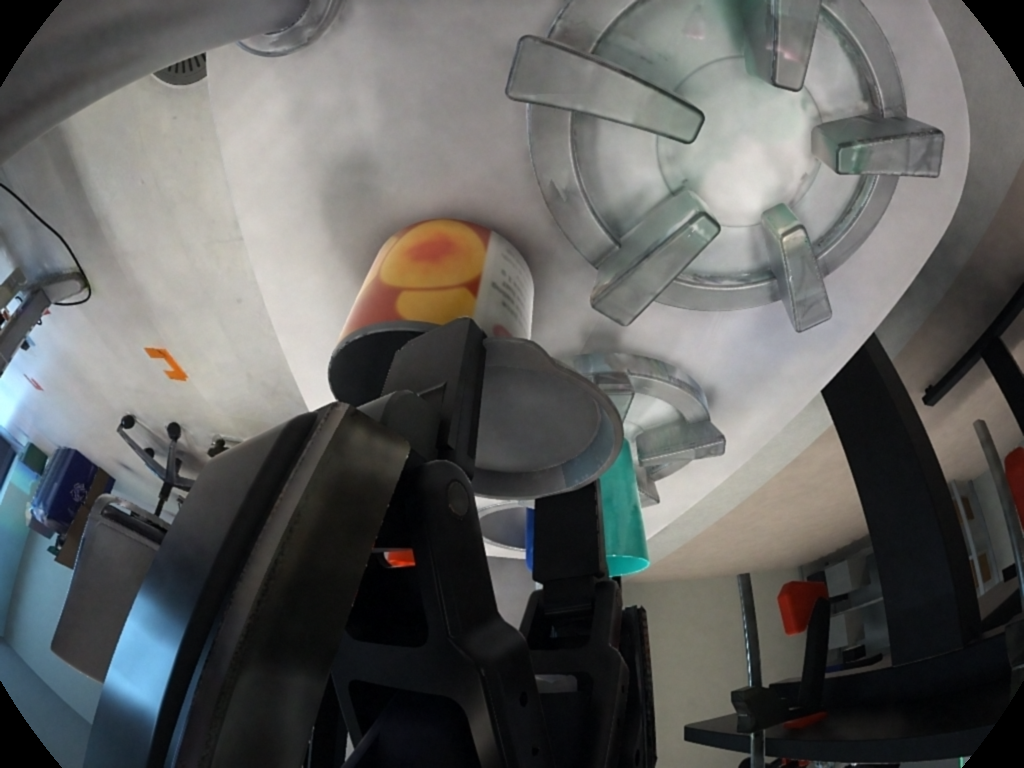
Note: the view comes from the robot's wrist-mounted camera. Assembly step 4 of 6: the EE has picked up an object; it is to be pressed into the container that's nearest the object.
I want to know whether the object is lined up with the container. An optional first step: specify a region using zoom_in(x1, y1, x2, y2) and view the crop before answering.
zoom_in(150, 0, 730, 580)
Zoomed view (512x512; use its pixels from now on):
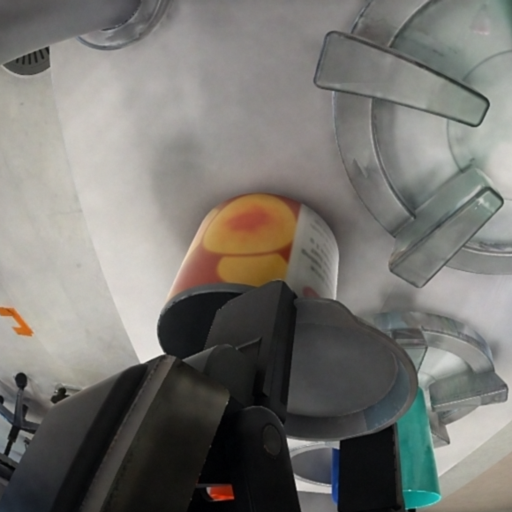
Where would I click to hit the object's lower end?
(312, 370)
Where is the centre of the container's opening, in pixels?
(241, 354)
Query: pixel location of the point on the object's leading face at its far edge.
(299, 413)
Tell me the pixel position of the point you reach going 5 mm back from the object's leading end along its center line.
(311, 382)
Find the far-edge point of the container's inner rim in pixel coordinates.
(240, 395)
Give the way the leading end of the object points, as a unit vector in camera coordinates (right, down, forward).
[0.06, -0.73, 0.68]
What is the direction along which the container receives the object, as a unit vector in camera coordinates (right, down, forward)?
[0.06, -0.78, 0.62]
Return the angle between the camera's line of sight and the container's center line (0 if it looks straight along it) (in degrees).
56
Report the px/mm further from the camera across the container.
1.6
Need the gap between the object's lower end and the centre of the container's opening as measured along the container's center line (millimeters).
6.4
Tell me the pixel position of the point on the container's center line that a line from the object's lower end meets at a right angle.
(237, 369)
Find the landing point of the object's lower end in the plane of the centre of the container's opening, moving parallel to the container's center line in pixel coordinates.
(314, 354)
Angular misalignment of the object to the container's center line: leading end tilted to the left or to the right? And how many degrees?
1 degree right
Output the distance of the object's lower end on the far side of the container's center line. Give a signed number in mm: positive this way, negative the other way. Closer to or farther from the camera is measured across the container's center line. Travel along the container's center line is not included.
-7.1
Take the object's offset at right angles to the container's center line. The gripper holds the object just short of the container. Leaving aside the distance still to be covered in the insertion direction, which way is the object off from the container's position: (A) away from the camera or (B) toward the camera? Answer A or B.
B
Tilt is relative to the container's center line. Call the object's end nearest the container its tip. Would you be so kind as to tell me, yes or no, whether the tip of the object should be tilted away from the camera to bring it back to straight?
No
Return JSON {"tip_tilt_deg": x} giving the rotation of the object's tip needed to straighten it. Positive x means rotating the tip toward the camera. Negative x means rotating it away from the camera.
{"tip_tilt_deg": 5}
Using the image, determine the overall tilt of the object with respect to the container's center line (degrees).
5
